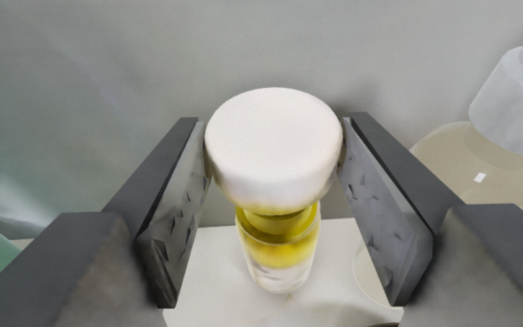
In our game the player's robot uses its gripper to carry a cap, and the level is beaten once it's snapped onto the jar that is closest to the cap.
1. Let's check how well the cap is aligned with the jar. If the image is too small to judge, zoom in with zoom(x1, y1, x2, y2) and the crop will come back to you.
zoom(120, 57, 390, 327)
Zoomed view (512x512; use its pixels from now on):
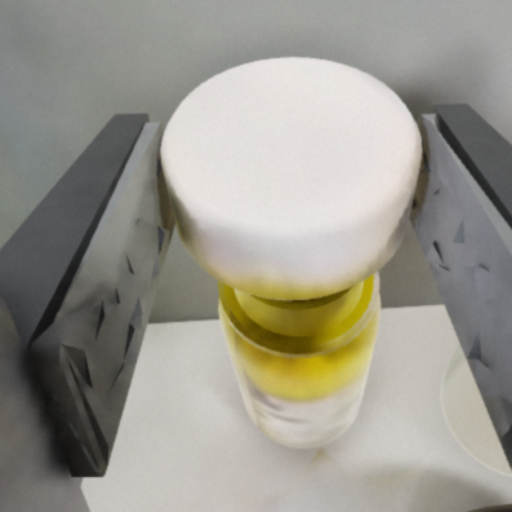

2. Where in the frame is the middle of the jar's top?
(296, 246)

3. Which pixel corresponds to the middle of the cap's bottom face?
(290, 205)

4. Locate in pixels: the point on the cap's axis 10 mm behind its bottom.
(289, 151)

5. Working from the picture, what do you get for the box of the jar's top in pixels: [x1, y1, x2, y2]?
[227, 192, 367, 309]

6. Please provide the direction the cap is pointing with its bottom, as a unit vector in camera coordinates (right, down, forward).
[0.04, 0.66, 0.75]

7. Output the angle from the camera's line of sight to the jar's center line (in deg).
34°

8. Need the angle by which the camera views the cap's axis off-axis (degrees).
41°

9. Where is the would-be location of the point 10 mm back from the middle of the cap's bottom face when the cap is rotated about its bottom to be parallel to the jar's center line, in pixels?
(288, 154)

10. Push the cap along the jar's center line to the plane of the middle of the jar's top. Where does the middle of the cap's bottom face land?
(295, 291)

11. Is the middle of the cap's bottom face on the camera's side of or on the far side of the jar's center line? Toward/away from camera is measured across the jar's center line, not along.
Camera's side

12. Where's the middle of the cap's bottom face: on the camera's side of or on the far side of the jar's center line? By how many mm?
Camera's side, 9.3 mm

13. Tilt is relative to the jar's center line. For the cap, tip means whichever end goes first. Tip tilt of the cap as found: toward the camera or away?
As found, the tip is tilted 2° toward the camera.

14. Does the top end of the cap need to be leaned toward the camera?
Yes
